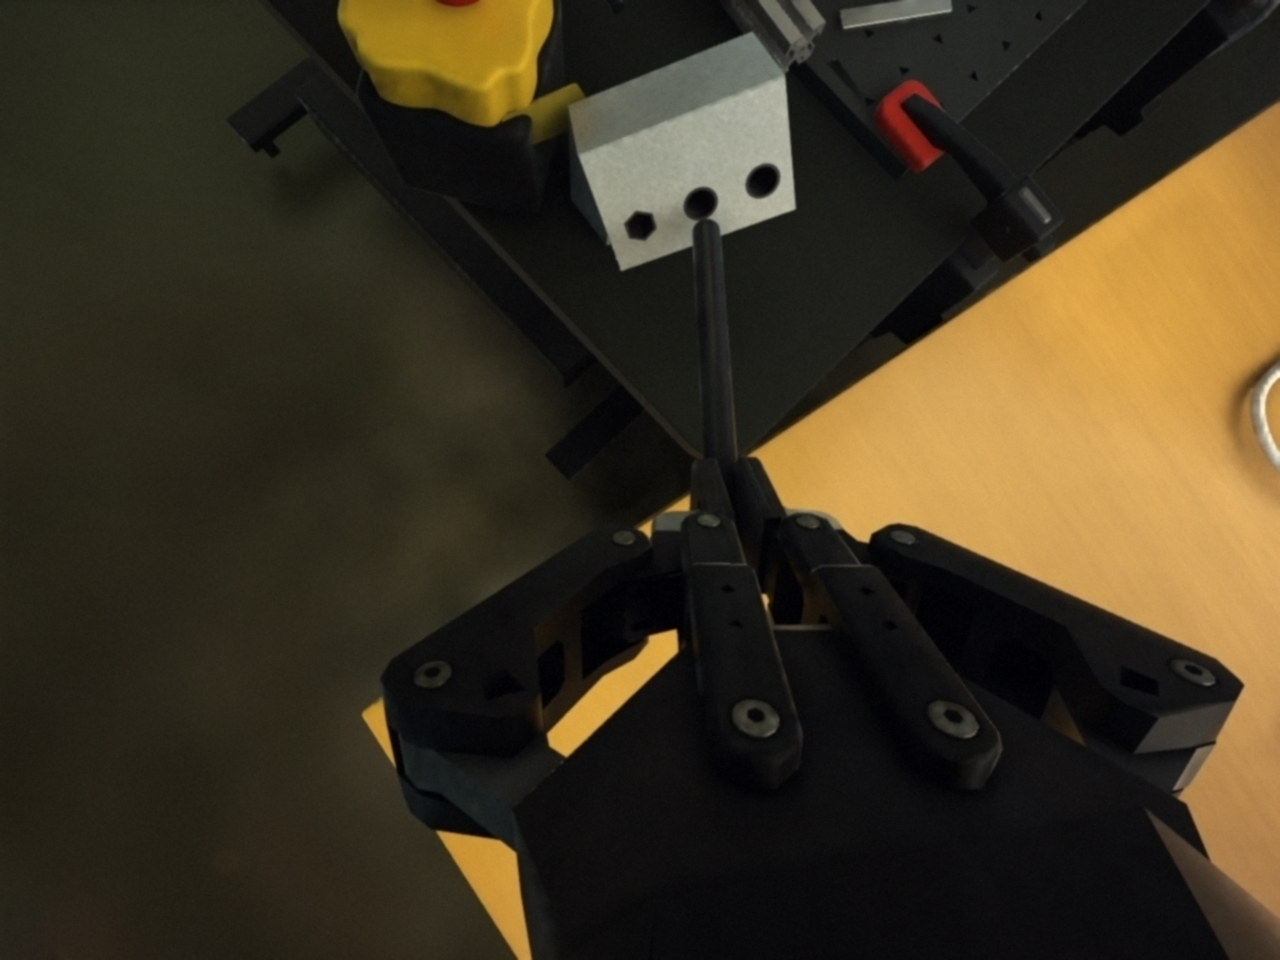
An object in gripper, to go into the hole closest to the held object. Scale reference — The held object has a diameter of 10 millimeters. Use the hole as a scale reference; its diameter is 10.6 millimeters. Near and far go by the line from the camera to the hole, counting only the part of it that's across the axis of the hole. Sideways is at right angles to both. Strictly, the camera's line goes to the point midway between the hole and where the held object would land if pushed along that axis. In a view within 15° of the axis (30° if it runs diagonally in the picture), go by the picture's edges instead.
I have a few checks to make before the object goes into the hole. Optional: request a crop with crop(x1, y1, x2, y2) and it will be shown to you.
crop(660, 170, 790, 300)
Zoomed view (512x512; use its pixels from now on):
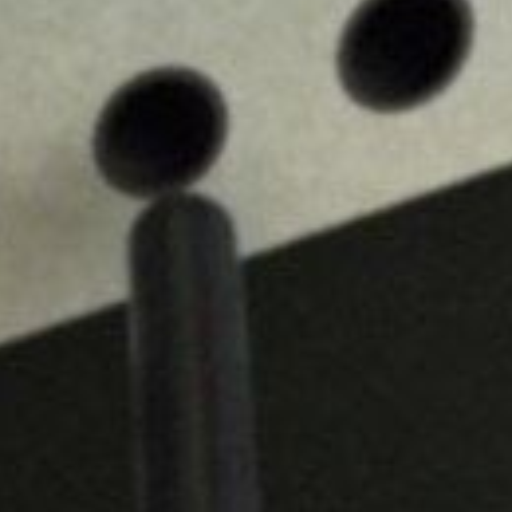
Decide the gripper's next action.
Swing the object's back end 14 degrees right and 9 degrees toward the camera, pivoting on its leading end. Shift the object 1.3 mm right and 2.0 mm toward the camera. Then push it straight in.
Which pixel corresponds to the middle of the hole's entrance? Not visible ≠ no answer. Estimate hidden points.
(160, 134)
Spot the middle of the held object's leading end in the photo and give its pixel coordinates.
(180, 219)
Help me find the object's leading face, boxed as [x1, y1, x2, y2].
[129, 179, 230, 258]
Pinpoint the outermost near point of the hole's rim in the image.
(140, 84)
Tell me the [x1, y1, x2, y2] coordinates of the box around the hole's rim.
[104, 77, 216, 188]
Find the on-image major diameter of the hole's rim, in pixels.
121 px
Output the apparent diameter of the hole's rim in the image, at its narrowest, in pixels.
101 px
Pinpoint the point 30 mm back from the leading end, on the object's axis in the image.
(196, 485)
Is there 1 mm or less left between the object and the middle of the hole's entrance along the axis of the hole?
no
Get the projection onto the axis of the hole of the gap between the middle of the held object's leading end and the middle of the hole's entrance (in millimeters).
10.6 mm
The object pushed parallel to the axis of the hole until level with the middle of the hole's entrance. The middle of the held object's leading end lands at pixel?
(155, 158)
